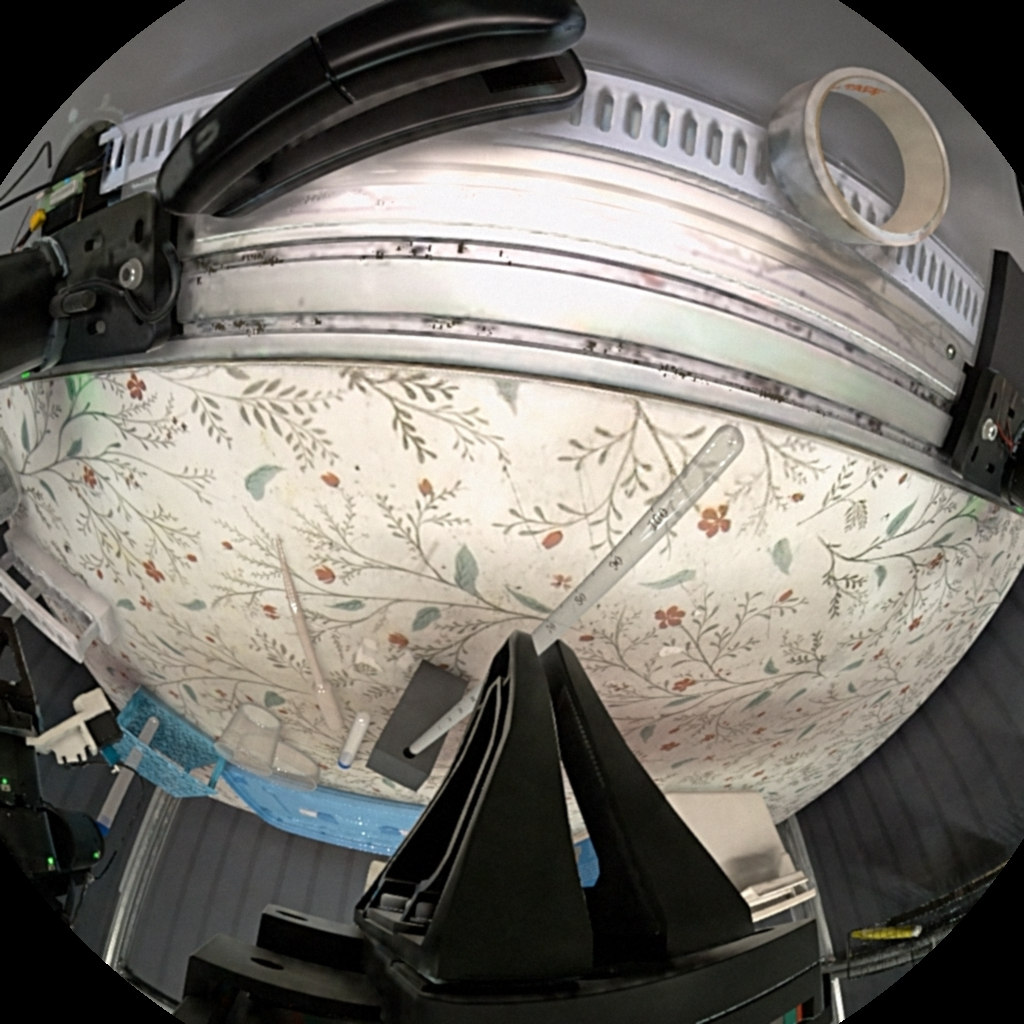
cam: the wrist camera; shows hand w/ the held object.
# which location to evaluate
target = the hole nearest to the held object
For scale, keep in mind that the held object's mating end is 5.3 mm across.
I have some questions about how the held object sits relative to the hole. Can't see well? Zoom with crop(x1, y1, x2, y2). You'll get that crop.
crop(360, 680, 460, 780)
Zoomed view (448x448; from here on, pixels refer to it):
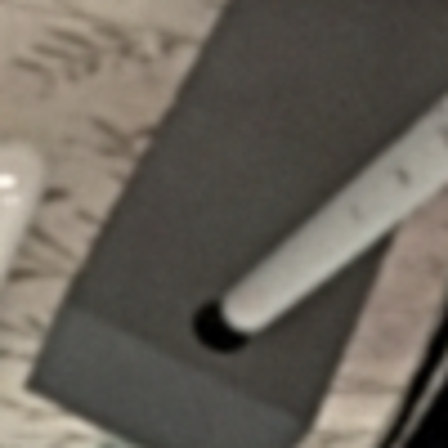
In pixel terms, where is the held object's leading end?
(242, 311)
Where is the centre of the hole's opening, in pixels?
(221, 326)
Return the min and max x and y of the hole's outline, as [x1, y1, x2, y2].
[191, 300, 251, 354]
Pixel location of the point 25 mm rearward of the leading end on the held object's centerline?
(297, 266)
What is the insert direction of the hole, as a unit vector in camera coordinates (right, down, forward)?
[-0.41, 0.79, 0.46]
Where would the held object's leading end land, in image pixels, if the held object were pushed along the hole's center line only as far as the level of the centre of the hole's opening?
(242, 311)
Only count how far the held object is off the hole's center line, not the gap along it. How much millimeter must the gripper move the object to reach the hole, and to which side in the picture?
1.0 mm to the left
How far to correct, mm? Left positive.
1.0 mm
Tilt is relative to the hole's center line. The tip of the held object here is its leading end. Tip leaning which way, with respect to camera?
Away from the camera.
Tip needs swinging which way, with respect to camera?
Toward the camera.
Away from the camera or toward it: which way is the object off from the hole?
away
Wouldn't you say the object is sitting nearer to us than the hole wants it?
No
